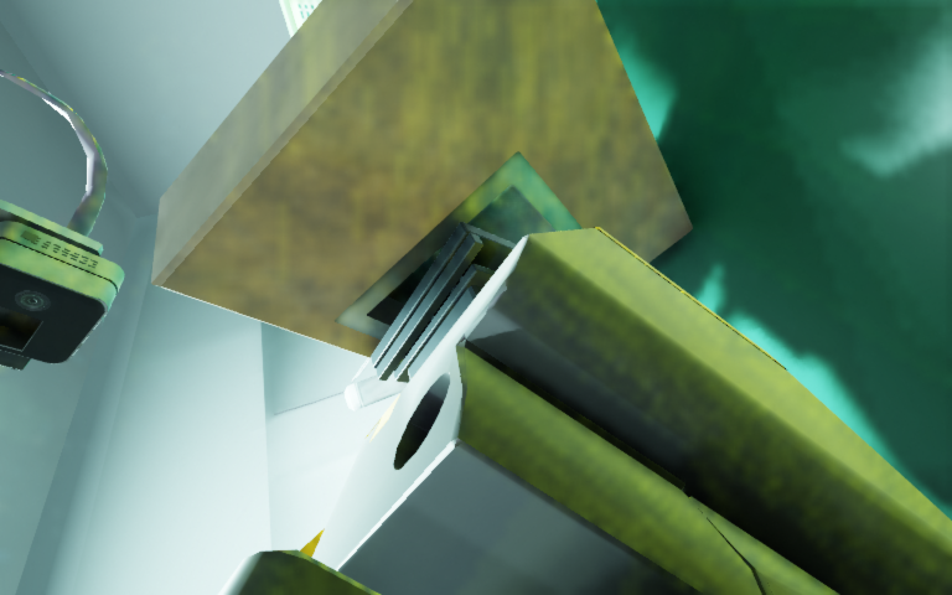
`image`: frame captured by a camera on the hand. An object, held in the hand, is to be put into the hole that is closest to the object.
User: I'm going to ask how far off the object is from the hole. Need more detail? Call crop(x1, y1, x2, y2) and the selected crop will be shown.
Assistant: crop(280, 100, 710, 530)
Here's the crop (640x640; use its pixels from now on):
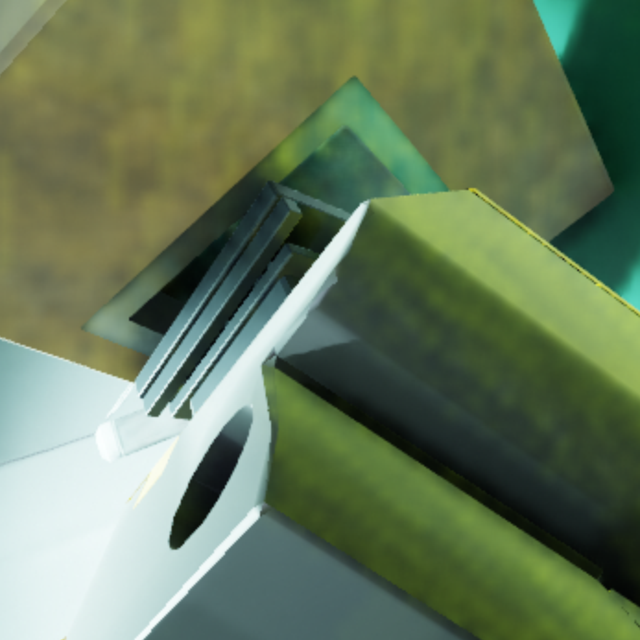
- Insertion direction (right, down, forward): [-0.37, -0.70, 0.61]
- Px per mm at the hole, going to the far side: 3.4
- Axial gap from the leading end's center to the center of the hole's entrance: 4 mm
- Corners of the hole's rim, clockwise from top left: (127, 319), (345, 122), (468, 256), (294, 392)
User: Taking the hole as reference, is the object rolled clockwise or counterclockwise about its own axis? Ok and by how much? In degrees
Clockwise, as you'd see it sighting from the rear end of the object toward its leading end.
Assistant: Counterclockwise, 15.7 degrees
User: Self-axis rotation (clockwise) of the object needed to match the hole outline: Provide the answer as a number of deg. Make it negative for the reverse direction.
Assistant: 15.7
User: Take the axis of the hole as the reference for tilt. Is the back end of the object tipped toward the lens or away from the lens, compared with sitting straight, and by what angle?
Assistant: Toward the lens, 5.4°
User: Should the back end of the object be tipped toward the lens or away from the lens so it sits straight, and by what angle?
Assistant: Away from the lens, 5.4°
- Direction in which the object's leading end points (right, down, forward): [-0.33, -0.65, 0.68]
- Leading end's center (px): (305, 318)
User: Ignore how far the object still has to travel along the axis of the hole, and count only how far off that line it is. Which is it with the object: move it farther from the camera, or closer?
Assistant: Move it closer to the camera, 2 mm.
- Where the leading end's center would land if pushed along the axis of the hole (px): (296, 302)
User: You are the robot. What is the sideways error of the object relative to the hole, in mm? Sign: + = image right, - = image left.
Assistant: -4 mm
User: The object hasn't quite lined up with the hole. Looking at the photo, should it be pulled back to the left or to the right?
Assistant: It should be pulled back to the right.
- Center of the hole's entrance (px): (314, 284)
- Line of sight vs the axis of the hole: 52.8 degrees
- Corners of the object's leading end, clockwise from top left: (268, 177), (466, 260), (330, 413), (132, 380)
